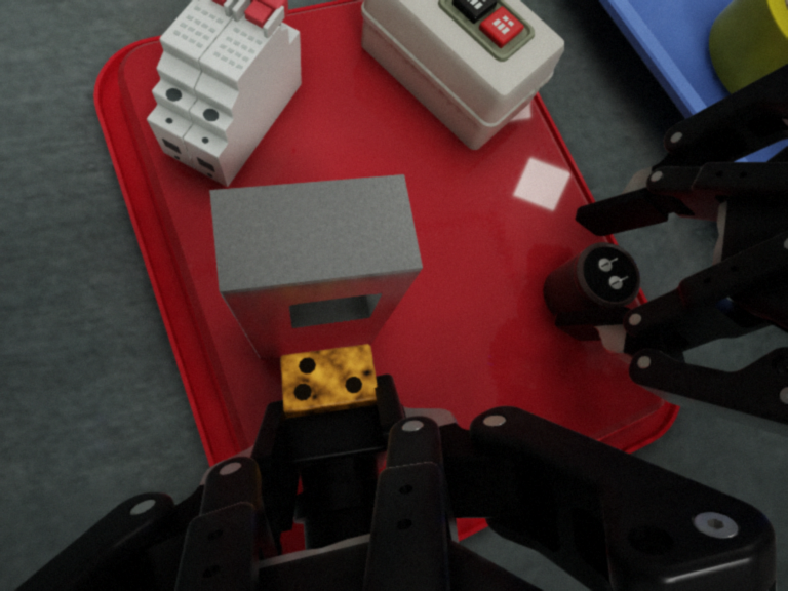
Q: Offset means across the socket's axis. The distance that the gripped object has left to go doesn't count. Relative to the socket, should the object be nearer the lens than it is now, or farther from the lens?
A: Nearer

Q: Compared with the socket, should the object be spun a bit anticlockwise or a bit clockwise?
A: clockwise

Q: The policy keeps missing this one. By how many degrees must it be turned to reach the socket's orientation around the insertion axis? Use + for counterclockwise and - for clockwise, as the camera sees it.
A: -3°

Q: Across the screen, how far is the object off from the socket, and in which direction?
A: 4.5 mm to the left

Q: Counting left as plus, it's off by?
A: 4.5 mm

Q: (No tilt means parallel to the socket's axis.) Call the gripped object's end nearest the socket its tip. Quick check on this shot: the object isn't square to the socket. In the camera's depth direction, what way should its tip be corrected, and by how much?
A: Toward the camera, 14°

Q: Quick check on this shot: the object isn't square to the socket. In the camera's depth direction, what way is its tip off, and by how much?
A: Away from the camera, 14°
